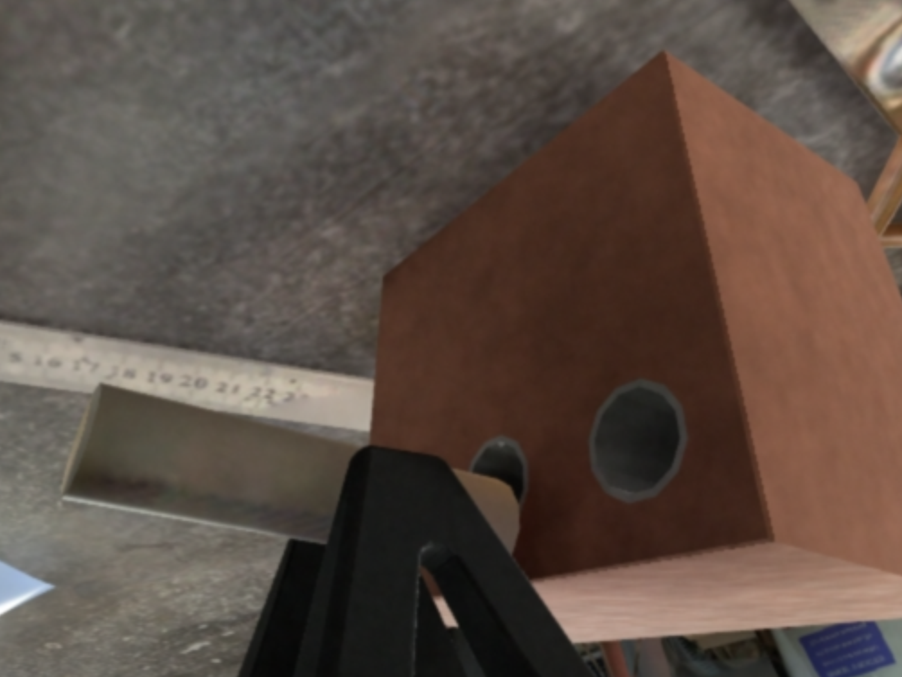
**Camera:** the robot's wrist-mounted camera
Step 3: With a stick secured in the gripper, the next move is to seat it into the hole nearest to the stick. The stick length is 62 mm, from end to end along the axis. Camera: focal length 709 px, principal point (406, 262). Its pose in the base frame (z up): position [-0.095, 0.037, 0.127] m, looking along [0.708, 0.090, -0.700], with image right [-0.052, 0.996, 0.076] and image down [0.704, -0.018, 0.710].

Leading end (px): (491, 524)
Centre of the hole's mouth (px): (494, 486)
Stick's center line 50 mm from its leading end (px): (179, 461)
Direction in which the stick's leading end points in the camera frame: [0.85, 0.32, 0.43]
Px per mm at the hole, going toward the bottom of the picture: 6.2
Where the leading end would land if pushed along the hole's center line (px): (505, 527)
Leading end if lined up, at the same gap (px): (481, 483)
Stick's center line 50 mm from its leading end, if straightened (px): (182, 455)
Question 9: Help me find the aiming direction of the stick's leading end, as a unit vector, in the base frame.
[0.48, 0.88, -0.01]
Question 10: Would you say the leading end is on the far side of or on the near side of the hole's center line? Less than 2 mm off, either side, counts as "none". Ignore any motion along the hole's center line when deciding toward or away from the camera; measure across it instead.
Near side
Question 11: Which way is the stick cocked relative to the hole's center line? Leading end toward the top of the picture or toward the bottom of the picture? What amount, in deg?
Up, 1 degree
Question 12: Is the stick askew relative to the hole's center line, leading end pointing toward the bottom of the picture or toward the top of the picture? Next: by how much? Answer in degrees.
Up, 1 degree
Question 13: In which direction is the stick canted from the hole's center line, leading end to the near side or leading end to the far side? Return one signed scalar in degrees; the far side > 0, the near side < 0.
-1
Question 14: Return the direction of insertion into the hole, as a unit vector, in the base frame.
[0.50, 0.87, 0.00]
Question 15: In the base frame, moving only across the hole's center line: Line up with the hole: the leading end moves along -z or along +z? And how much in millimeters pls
-z, 7.4 mm
